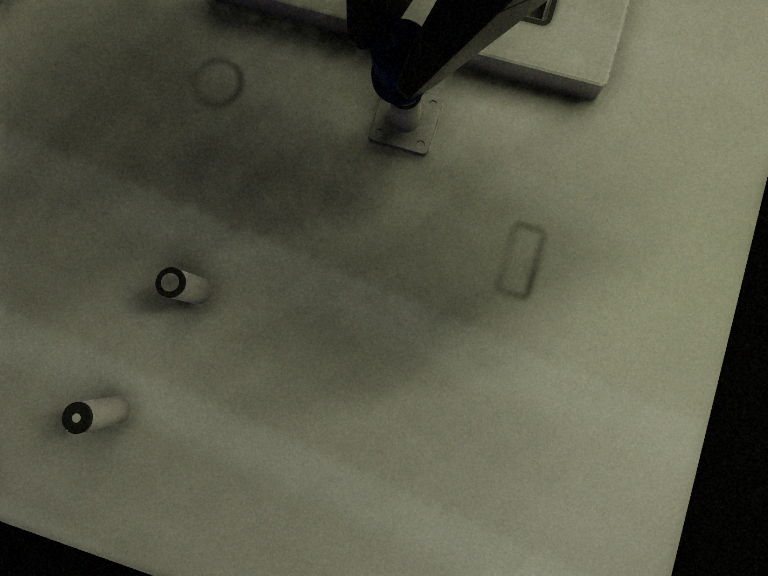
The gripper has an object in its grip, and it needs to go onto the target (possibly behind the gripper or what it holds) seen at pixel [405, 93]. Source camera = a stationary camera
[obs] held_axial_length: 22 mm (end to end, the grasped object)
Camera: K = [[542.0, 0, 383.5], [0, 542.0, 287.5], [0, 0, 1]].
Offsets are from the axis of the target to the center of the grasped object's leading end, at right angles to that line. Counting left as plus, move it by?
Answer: -1.2 mm
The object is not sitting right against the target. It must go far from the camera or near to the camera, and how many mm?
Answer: Near to the camera, by 1.4 mm.
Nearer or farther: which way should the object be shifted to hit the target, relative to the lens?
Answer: Nearer
